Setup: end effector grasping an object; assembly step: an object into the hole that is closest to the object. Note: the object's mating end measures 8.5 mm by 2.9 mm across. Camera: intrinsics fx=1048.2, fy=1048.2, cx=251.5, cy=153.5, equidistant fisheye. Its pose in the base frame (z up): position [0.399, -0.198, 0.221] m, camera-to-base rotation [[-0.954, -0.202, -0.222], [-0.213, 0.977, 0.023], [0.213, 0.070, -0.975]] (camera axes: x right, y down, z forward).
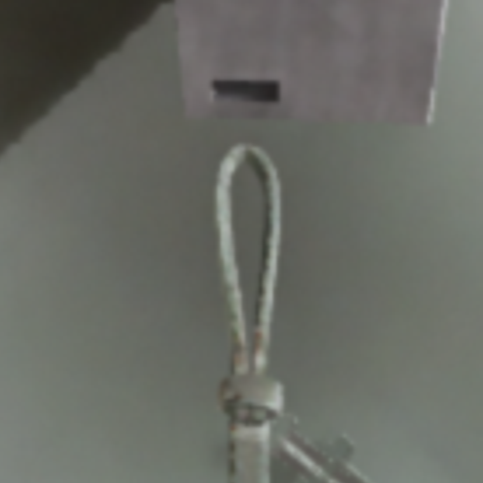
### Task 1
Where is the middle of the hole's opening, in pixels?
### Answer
(245, 91)
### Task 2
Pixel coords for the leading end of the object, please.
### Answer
(246, 153)
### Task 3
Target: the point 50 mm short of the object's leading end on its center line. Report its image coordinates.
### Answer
(249, 470)
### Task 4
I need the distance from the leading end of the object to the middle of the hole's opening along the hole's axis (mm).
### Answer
7.4 mm
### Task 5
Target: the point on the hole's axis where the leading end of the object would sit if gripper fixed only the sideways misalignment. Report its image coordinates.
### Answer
(242, 127)
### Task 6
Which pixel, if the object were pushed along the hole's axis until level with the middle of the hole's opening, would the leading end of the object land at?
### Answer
(249, 116)
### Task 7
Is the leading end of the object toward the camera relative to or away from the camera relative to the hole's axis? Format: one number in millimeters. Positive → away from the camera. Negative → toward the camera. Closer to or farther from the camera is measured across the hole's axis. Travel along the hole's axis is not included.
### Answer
5.1
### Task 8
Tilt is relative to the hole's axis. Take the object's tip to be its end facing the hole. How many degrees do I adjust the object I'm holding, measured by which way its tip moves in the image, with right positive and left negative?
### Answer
4°
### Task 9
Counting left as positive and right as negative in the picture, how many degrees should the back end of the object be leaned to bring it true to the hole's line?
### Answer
4°
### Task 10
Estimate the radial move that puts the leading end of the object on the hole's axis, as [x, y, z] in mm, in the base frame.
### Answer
[2.1, -3.5, 3.2]
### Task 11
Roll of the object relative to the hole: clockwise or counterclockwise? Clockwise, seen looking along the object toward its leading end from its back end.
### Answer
Clockwise
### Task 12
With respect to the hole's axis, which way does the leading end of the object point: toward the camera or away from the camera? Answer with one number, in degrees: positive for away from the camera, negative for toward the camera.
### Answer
0
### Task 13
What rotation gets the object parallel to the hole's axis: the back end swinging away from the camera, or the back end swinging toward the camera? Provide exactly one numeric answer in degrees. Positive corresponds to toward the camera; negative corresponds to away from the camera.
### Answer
0
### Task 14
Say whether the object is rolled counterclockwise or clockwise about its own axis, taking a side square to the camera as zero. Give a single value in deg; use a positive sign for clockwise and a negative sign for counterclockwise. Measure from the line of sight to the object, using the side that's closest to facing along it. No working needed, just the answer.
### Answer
11
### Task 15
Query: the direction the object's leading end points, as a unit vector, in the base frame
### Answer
[0.00, -0.69, -0.73]
